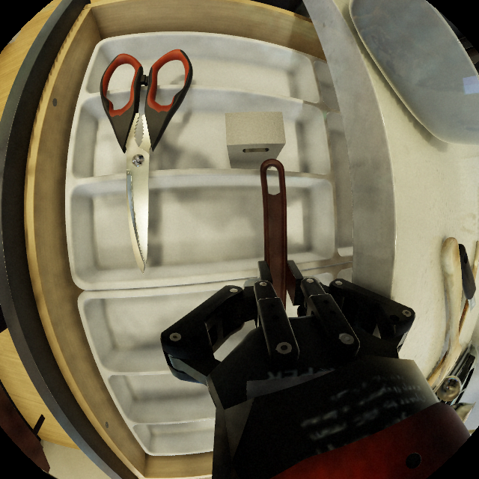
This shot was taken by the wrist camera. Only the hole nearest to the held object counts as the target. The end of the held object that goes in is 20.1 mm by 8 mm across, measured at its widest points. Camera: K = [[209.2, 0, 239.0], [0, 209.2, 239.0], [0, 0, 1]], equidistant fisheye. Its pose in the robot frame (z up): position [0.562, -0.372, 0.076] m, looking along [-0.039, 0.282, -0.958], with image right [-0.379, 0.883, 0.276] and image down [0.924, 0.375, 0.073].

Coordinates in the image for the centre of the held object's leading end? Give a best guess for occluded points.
[271, 158]
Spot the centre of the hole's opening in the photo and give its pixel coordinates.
[255, 150]
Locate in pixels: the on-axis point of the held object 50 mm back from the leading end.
[274, 220]
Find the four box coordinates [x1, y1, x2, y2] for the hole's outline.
[242, 148, 269, 152]
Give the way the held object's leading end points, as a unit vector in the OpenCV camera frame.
[-0.05, -0.99, -0.10]
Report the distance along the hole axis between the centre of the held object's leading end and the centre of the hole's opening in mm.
7.9 mm
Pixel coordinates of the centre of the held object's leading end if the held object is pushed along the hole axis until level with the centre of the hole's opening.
[270, 149]
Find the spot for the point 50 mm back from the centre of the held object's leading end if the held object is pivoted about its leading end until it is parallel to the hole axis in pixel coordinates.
[275, 220]
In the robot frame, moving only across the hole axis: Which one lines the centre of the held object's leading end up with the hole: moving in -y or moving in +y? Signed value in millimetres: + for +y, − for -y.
-10.2
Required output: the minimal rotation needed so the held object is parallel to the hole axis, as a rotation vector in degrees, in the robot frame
[0, 0, 0]
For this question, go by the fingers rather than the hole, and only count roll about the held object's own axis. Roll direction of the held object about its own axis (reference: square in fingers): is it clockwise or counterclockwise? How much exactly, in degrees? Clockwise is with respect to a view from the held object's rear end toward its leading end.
counterclockwise, 8 degrees
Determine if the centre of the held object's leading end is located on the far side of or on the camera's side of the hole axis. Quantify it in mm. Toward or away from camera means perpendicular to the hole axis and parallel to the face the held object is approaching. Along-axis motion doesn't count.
Hard to tell from this view: somewhere between 8.0 mm to the camera's side and 4.0 mm to the far side. A closer look or another angle would help.
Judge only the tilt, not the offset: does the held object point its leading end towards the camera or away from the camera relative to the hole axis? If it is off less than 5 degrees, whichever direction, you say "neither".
neither
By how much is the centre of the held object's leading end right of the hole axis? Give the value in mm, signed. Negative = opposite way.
11.7
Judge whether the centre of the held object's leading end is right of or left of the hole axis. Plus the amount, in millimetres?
right, 11.7 mm
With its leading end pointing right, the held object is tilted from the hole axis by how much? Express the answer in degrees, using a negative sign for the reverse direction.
0
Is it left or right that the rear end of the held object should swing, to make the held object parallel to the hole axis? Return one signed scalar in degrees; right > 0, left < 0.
0
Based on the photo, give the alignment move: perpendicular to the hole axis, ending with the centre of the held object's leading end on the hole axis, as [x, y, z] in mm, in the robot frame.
[5.1, -10.2, -3.2]
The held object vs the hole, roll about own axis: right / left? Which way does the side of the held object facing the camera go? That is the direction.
left
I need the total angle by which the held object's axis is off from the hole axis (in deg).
1 degree
